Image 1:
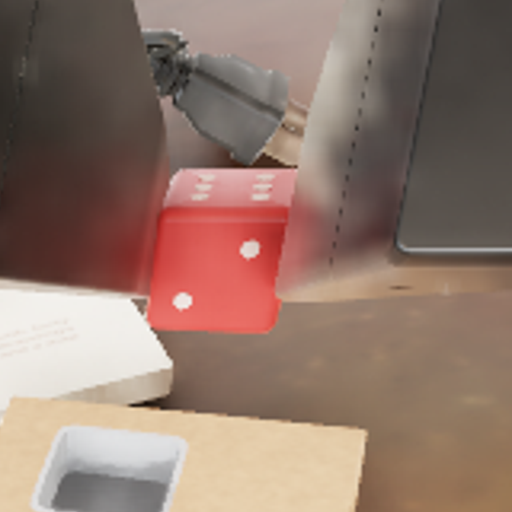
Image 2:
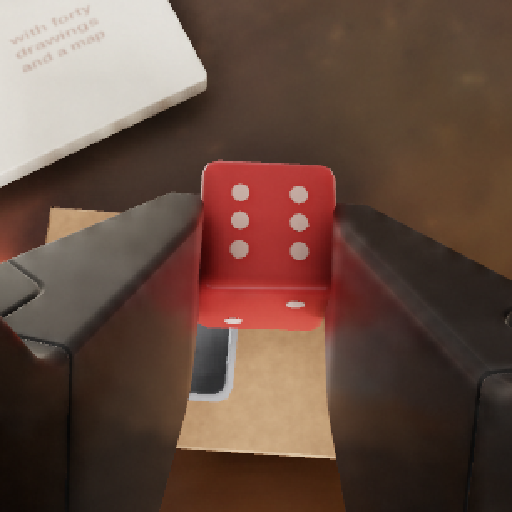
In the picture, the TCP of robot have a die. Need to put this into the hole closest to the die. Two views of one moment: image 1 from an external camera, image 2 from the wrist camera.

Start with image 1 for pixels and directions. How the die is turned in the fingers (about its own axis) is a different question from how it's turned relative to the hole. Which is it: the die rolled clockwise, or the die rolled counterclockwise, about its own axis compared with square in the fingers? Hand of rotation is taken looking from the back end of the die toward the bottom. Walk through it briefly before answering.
Across its bottom, its midline runs from (151, 306) to (278, 311)
Square in the fingers, that would run from (151, 305) to (278, 312)
So it's rolled about 2° counterclockwise
So: Counterclockwise
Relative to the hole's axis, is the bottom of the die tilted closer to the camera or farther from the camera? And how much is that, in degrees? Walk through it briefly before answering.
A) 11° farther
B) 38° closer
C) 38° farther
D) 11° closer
Bottom at (213, 309)
10 mm back along its center line: (227, 224)
If it were straight, that would be at (224, 232)
The difference has a component of 9.5 px farther from the camera
At about 5.02 px/mm, that's 9.5 / 5.02 = 1.9 mm
Its back end leans asin(1.9 / 10) = 11° that way, so its bottom points closer to the camera
So: D
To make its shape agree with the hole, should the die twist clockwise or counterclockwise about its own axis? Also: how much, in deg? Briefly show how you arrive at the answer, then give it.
Across its bottom, its midline runs from (151, 306) to (278, 311)
Matched to the hole, that would run from (151, 305) to (278, 312)
So it's rolled about 2° counterclockwise
So: 2° clockwise
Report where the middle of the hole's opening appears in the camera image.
(108, 474)
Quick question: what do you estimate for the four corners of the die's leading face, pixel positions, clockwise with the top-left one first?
(160, 282), (282, 286), (274, 339), (142, 332)
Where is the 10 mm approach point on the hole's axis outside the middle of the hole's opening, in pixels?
(111, 419)
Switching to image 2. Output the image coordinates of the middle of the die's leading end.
(259, 269)
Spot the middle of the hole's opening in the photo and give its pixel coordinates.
(169, 325)
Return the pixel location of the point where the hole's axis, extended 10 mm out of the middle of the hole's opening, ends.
(167, 317)
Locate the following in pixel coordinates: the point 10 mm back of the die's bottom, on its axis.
(266, 236)
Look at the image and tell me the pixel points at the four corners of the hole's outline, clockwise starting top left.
(114, 257), (235, 266), (226, 396), (99, 387)
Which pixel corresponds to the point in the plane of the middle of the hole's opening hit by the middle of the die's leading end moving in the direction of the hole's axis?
(248, 298)
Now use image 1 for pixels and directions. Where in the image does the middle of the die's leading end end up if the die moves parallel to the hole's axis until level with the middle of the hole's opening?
(192, 462)
